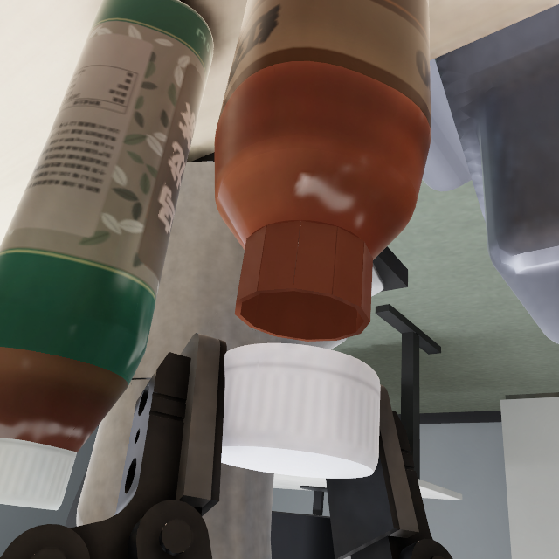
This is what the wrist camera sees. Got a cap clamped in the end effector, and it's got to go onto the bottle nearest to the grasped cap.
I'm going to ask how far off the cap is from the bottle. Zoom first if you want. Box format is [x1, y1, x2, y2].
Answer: [160, 200, 450, 490]
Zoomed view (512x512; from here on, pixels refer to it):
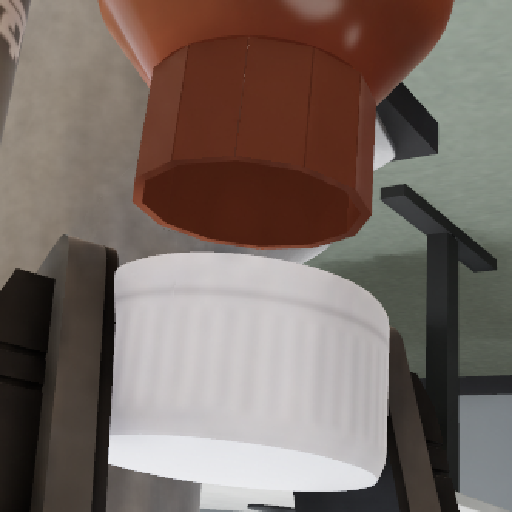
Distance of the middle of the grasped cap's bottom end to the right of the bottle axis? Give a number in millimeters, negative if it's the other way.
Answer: 0.3
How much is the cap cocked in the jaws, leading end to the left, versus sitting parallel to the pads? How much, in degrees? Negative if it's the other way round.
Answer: 0.1
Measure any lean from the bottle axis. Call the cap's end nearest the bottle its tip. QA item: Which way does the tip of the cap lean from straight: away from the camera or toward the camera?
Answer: The tip leans 1.6° away from the camera.
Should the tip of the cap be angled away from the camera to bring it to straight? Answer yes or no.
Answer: no
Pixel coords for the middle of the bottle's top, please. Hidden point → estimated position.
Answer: (249, 208)
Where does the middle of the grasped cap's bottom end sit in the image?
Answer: (241, 302)
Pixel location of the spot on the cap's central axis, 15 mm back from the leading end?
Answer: (230, 417)
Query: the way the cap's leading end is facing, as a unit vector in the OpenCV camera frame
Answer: [0.11, -0.88, 0.46]
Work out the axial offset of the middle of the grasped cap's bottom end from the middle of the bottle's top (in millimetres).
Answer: 13.0
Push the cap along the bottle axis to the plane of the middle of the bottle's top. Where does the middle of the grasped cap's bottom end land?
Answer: (250, 212)
